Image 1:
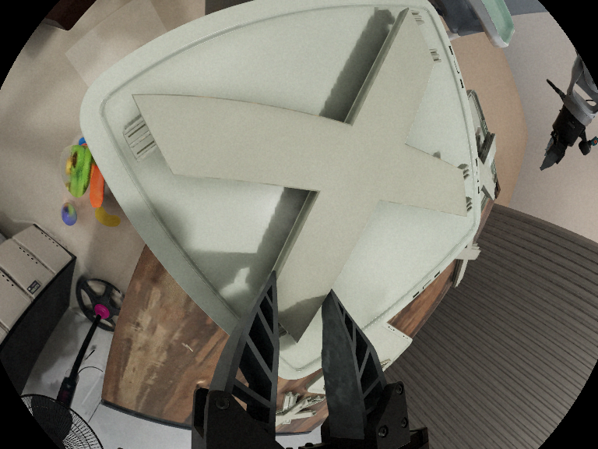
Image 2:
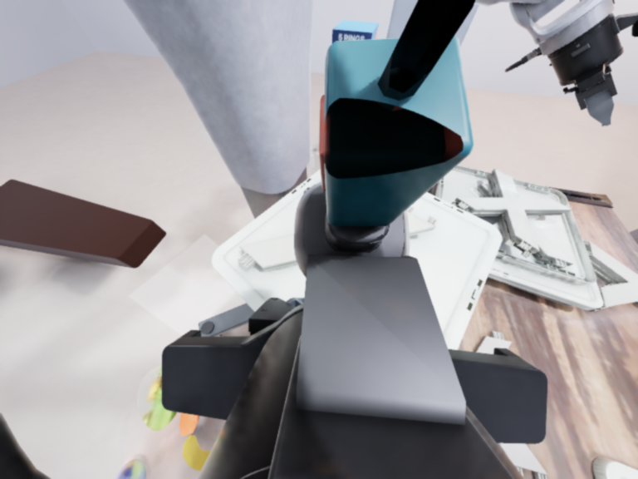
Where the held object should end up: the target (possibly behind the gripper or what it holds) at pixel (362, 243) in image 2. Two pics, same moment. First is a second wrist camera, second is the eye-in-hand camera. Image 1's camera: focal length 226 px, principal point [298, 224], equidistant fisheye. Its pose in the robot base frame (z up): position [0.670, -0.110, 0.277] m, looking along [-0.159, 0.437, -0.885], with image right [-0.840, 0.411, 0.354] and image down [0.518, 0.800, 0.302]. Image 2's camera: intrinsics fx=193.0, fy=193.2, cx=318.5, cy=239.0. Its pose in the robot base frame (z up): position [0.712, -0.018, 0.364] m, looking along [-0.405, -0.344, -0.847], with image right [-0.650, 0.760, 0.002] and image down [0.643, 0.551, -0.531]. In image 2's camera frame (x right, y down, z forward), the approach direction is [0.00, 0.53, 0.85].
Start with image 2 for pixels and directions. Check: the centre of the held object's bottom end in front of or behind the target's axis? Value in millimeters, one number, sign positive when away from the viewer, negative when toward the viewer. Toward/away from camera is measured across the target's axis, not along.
-9.4
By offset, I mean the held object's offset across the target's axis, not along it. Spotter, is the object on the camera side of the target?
Yes
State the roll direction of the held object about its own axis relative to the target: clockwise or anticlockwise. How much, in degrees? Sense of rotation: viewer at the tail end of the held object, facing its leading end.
0°
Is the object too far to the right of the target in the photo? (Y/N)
N
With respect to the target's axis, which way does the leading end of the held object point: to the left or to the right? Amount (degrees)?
3° right
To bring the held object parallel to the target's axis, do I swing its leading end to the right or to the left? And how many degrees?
3° left
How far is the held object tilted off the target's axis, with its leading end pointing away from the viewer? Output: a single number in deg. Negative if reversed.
2
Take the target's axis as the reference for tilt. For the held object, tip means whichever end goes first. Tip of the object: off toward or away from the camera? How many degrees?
Away, 2°
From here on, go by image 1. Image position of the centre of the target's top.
[384, 181]
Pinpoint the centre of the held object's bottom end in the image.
[357, 163]
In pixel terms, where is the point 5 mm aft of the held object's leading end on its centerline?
[362, 163]
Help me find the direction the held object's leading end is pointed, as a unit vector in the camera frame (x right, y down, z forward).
[-0.30, -0.31, 0.90]
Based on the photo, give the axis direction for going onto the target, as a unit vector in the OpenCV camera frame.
[-0.35, -0.30, 0.89]
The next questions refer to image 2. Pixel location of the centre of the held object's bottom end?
[337, 240]
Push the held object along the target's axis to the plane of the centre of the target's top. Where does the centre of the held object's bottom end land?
[336, 244]
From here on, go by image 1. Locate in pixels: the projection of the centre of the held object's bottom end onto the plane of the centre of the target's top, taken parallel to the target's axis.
[347, 161]
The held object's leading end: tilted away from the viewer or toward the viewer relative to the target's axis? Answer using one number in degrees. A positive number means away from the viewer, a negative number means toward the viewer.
3
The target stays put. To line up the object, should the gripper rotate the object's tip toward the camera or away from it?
Rotate the tip 3° toward the camera.
